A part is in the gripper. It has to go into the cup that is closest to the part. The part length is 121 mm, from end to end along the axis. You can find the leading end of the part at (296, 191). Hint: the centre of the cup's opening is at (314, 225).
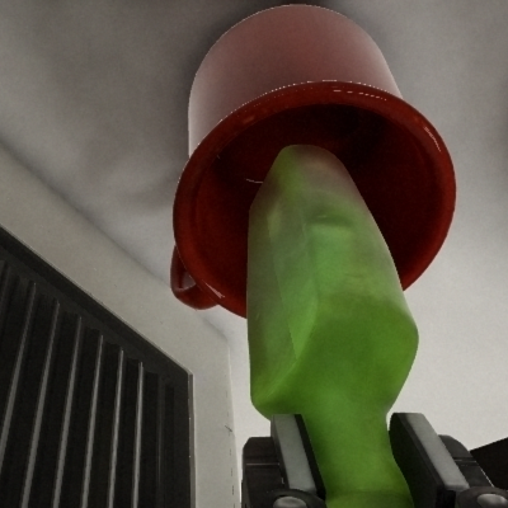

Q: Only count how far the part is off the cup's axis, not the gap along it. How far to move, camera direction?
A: 15 mm away from the camera.
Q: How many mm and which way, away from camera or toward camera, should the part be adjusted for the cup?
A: 15 mm away from the camera.
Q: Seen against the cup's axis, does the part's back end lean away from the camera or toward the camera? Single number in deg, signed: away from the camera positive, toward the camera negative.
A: -1
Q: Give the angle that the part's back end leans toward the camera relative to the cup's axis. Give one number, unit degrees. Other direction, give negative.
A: 1
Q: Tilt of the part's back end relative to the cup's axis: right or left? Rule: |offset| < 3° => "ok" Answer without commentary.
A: ok
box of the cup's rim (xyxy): [186, 100, 442, 321]
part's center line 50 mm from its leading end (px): (317, 294)
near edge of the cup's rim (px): (289, 106)
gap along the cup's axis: 2 mm
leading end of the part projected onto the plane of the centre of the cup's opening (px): (295, 187)
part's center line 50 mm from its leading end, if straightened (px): (318, 296)
